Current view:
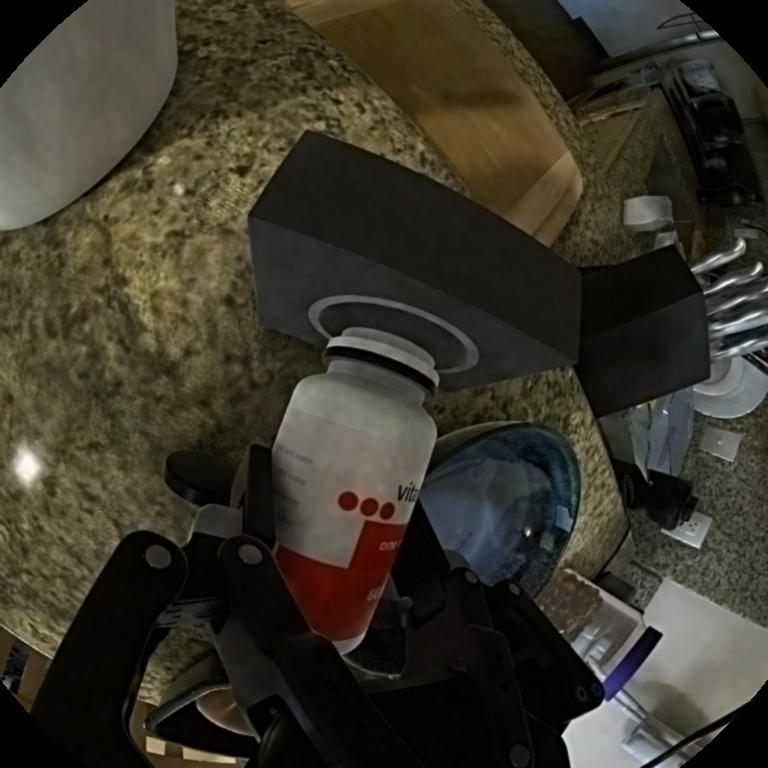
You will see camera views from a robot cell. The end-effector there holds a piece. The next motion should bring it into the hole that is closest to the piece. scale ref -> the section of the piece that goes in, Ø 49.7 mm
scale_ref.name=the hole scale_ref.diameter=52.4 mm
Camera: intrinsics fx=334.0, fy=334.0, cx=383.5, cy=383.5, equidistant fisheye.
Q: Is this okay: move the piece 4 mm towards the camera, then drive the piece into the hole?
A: Not yet. Swing the piece's tail end 3 degrees right, pivoting on its leading end. Then make that move, and guide it straight in.
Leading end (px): (387, 350)
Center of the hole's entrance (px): (391, 341)
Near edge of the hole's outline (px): (401, 309)
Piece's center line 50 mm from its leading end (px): (339, 488)
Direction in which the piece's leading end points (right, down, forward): [0.32, -0.93, 0.20]
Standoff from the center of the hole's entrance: 2 mm
